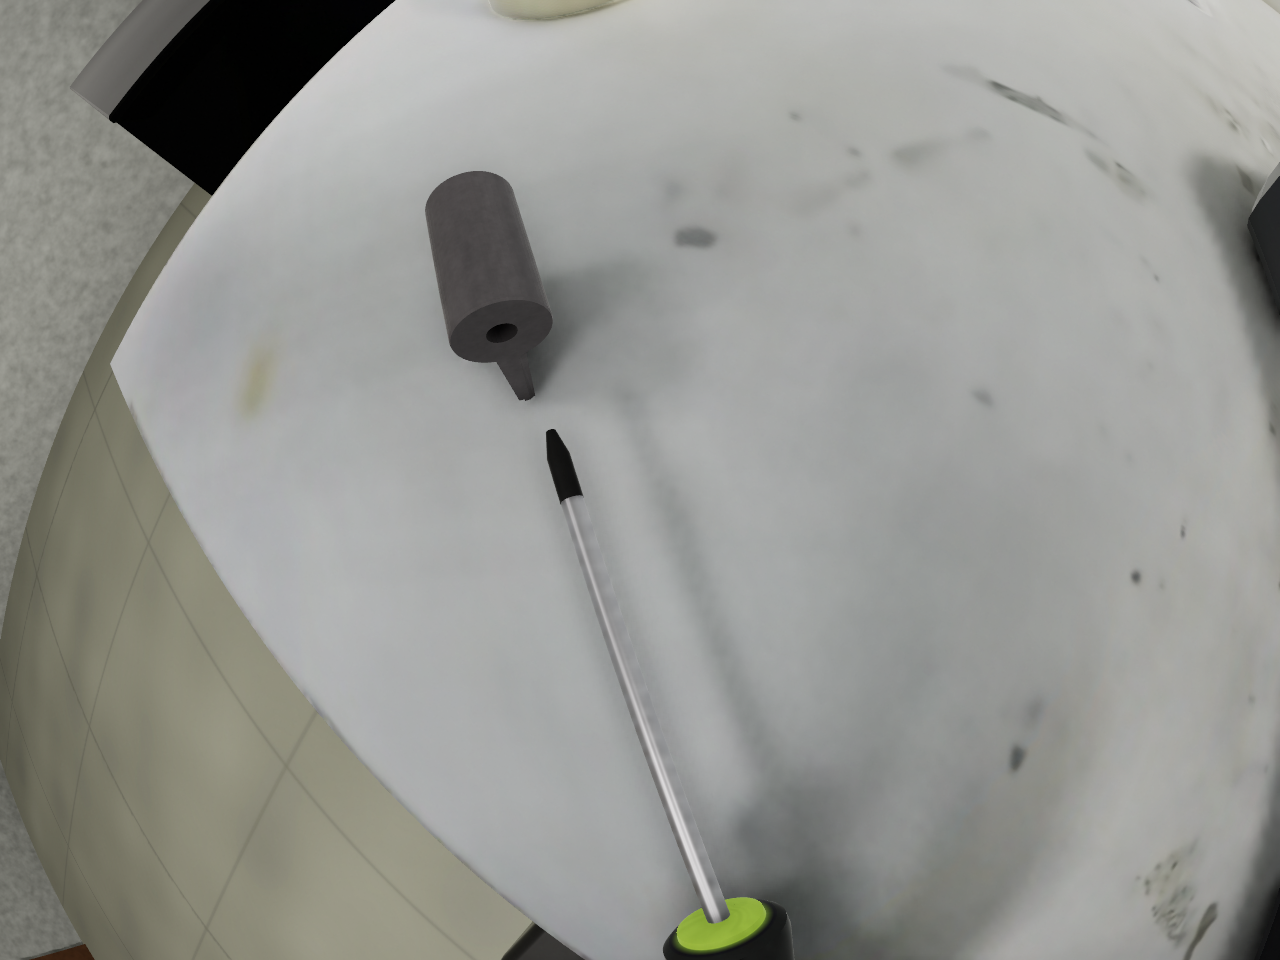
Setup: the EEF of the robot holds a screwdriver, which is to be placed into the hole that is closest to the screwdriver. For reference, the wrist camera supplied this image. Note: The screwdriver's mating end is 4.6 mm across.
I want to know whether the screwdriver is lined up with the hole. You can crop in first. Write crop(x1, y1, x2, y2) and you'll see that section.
crop(310, 230, 700, 620)
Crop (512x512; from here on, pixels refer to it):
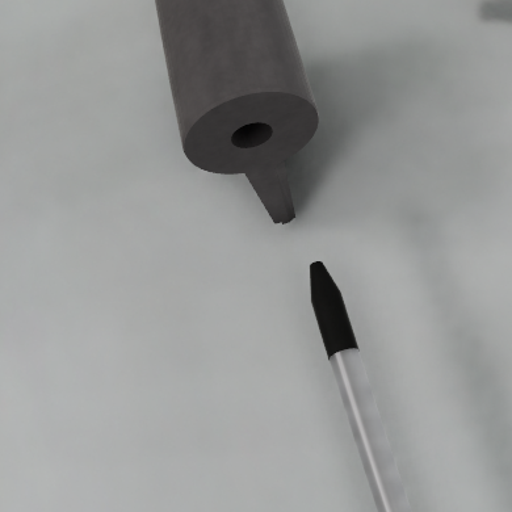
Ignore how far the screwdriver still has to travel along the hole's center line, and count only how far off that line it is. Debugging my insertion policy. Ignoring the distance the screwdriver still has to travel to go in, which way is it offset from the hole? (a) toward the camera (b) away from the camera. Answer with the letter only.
b
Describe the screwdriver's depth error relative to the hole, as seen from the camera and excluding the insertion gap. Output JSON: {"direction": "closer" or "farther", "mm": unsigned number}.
{"direction": "farther", "mm": 4.6}
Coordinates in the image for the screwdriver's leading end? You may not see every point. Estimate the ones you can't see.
[315, 261]
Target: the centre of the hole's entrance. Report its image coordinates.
[251, 135]
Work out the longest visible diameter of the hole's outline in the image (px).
43 px
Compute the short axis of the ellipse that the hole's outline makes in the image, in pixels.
23 px
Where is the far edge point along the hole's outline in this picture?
[255, 146]
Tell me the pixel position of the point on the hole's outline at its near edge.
[248, 124]
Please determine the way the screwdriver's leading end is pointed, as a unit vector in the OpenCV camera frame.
[-0.32, -0.90, 0.28]
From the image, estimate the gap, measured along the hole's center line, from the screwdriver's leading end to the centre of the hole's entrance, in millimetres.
21.4 mm
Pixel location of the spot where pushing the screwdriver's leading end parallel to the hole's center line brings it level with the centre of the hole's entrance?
[280, 143]
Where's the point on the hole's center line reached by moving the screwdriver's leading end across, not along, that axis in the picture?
[285, 257]
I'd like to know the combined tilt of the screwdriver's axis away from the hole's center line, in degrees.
1°
